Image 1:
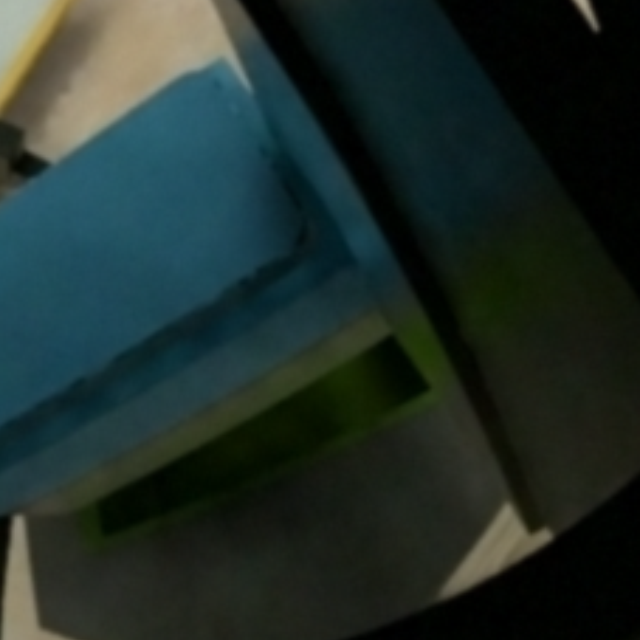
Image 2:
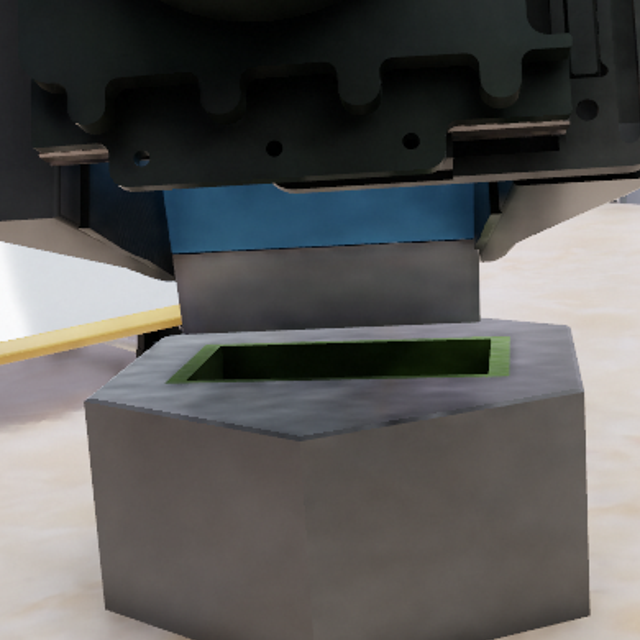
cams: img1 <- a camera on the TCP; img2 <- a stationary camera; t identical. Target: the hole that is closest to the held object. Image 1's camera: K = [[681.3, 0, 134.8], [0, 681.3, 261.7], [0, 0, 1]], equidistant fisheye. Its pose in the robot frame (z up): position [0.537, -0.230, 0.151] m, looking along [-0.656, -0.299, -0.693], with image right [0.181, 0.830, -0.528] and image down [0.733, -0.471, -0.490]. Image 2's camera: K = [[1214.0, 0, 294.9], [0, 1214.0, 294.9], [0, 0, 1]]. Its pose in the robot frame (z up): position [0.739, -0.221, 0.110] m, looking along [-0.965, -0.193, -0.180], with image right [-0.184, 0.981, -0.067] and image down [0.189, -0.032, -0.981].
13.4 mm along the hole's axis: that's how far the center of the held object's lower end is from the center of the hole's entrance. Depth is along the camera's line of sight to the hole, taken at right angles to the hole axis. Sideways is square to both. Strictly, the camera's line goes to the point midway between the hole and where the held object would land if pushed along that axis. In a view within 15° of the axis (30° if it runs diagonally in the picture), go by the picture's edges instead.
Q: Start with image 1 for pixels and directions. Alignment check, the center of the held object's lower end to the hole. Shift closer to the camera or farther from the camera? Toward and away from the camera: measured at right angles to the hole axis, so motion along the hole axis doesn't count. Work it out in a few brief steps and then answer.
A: Image 1: leading end at [182, 350], hole at [233, 394]
Image 2: leading end at [333, 296], hole at [344, 358]
Let g be the gap along the axis, d the offset away from image 1's camera, and s the offset downward in image 1
s ≈ -0.2 mm
In image 1 it looks 11.3 mm out along the axis: 0.54 g + 0.84 d = 11.3
In image 2 it looks 14.1 mm out along the axis: 0.97 g + 0.22 d - 0.08 s = 14.1
Solving: g = 13.4 mm, d = 4.8 mm
Answer: Closer

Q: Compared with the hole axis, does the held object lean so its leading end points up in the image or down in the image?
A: Up

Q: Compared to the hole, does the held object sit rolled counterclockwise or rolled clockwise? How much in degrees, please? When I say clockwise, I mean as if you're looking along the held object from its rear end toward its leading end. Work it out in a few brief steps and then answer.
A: Across its leading end, its midline runs from [37, 435] to [344, 250]
Matched to the hole, that would run from [33, 423] to [351, 262]
So it's rolled about 4° counterclockwise
Answer: Counterclockwise, 4°

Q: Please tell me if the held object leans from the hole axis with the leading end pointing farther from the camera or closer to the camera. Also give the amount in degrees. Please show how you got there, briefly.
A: If it were straight, the held object would be seen about 38° from end-on
It's seen about 25° from end-on
Its rear end leans 38 - 25 = 13° closer to the camera, so its leading end points farther from the camera
Answer: Farther, 13°

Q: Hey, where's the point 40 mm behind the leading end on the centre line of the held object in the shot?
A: [53, 289]

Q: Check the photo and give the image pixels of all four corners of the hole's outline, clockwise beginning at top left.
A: [77, 392], [358, 242], [433, 388], [103, 538]

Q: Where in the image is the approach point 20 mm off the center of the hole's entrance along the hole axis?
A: [180, 350]

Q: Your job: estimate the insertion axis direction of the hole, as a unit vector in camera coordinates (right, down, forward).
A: [0.53, 0.49, 0.69]

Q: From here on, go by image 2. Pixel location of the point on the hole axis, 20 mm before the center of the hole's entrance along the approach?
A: [338, 270]

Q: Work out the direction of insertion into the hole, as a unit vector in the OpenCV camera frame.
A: [0.07, 0.98, 0.18]

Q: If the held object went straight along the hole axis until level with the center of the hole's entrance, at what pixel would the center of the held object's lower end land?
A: [337, 354]

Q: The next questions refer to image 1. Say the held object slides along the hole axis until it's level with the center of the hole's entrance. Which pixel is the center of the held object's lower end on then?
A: [217, 379]
